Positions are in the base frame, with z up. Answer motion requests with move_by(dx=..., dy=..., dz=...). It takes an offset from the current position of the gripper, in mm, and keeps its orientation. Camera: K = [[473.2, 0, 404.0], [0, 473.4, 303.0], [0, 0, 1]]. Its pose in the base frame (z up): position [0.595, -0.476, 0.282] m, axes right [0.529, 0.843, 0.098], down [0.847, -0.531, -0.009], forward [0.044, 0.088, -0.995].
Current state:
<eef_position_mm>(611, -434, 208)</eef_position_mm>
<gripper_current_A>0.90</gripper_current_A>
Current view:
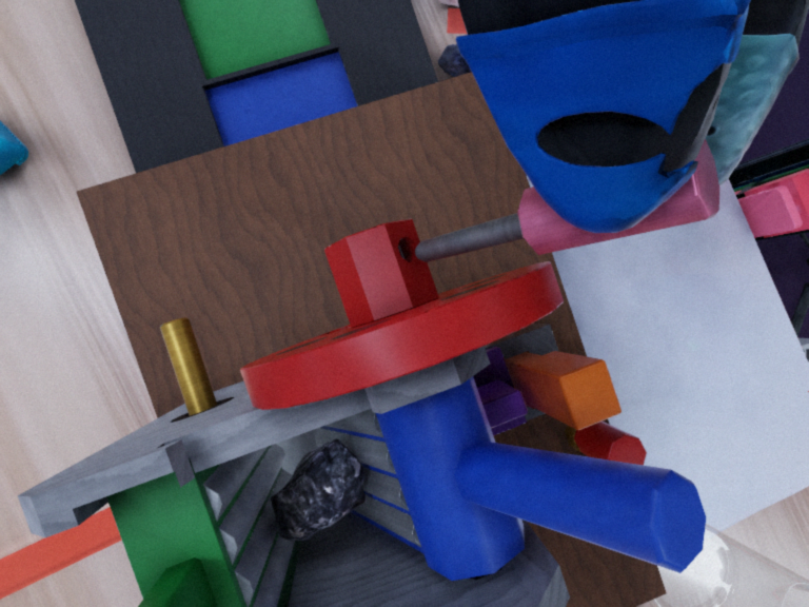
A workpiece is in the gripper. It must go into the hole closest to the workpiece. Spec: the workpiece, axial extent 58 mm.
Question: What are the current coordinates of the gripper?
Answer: (611, -434, 208)
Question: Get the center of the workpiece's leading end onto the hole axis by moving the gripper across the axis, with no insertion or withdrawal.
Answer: move_by(dx=-2, dy=-1, dz=1)
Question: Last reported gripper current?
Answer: 0.90 A
